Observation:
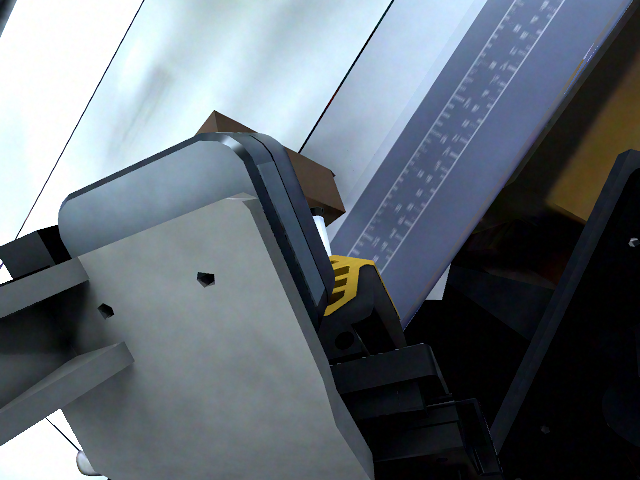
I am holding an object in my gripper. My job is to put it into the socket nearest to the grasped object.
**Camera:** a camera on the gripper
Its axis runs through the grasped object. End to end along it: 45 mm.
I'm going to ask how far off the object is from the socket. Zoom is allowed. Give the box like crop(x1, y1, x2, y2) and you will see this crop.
crop(250, 170, 350, 270)
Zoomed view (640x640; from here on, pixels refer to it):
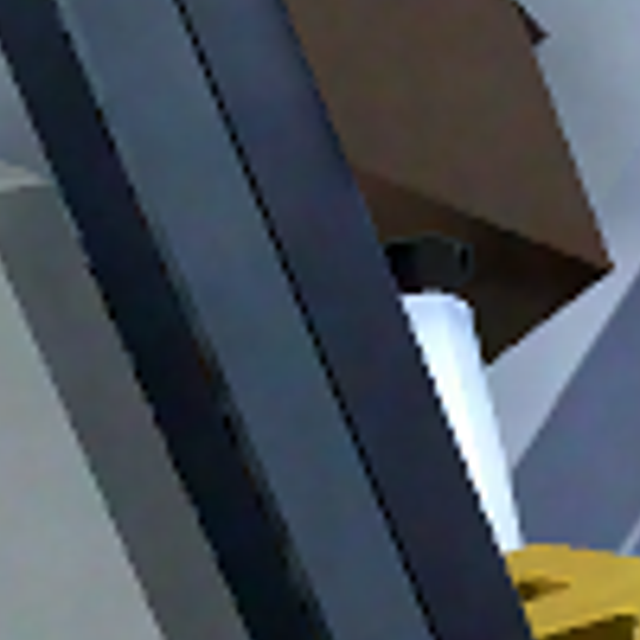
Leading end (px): (420,320)
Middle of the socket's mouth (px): (405,276)
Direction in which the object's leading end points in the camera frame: [-0.15, -0.86, 0.49]
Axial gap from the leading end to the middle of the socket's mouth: 7 mm
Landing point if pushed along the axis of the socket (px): (398,248)
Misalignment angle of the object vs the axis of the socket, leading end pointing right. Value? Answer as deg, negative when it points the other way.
6
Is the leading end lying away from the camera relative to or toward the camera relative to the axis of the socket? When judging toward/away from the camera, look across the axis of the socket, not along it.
Toward
